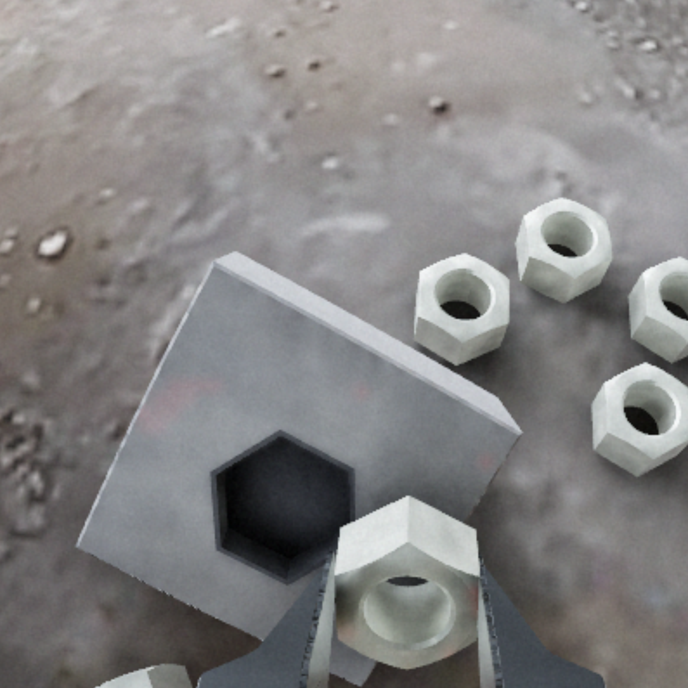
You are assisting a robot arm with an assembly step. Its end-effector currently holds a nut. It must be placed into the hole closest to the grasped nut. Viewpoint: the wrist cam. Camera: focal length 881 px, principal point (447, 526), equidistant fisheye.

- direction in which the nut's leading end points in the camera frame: [-0.03, -0.55, 0.83]
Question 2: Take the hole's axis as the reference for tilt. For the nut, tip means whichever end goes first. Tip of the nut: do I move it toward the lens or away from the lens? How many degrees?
Away from the lens, 13°
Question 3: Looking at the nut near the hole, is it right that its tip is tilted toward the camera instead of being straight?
Yes
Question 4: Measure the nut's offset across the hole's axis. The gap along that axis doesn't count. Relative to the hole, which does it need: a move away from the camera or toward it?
toward
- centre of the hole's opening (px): (283, 510)
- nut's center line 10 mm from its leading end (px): (407, 595)
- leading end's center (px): (407, 554)
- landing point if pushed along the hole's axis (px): (405, 540)
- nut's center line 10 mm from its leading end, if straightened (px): (412, 582)
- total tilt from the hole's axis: 13°
